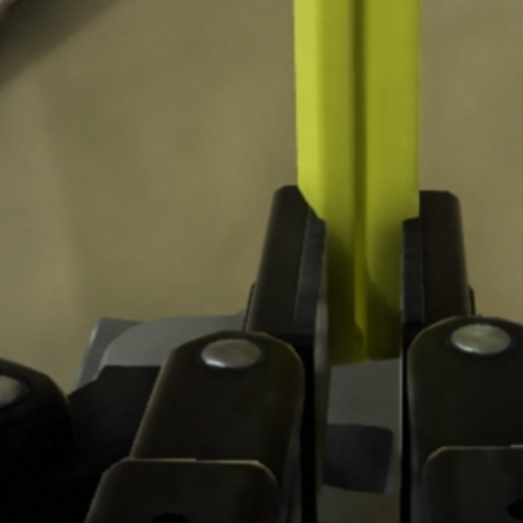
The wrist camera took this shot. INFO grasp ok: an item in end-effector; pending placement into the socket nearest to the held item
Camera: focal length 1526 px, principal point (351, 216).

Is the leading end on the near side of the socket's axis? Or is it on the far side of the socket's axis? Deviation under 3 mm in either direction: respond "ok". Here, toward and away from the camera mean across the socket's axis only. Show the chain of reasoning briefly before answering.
Leading end at (356, 346), socket at (344, 455)
Gap along the axis ≈ 13.8 mm
Pushed straight in, it lands at (341, 451)
Its miss has a component of 3.8 px to the far side
Scale that way ≈ 4.92 px/mm
Offset = 3.8 / 4.92 = 0.8 mm
Answer: ok
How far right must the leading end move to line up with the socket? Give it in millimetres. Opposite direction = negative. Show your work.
Leading end at (356, 346), socket at (344, 455)
Gap along the axis ≈ 13.8 mm
Pushed straight in, it lands at (341, 451)
Its miss has a component of 2.8 px left
Scale that way ≈ 8.76 px/mm
Offset = 2.8 / 8.76 = 0.3 mm
Answer: 0.3
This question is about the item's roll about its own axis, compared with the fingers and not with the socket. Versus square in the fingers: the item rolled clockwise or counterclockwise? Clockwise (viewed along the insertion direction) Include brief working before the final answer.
Across its leading end, its midline runs from (312, 353) to (400, 340)
Square in the fingers, that would run from (310, 346) to (402, 347)
So it's rolled about 17° counterclockwise
Answer: counterclockwise
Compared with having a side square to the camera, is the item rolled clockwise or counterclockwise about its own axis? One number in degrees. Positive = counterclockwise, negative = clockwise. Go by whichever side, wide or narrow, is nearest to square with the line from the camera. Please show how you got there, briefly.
Across its leading end, its midline runs from (312, 353) to (400, 340)
Square to the camera, that would run from (310, 347) to (402, 346)
So it's rolled about 16° counterclockwise
Answer: 16
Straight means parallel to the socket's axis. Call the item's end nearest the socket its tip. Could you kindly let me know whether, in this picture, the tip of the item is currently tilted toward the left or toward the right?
The tip is tilted toward the right.
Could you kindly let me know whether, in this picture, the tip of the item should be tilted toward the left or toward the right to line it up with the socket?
The tip should be tilted toward the left.
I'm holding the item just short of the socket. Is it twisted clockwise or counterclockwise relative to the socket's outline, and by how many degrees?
Counterclockwise, 17 degrees.
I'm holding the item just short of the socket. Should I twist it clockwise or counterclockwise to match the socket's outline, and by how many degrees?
Clockwise, 17 degrees.
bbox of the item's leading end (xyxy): [304, 316, 414, 374]
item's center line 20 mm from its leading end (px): (355, 180)
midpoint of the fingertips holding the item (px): (369, 272)
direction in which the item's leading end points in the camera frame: [0.01, 0.91, 0.42]
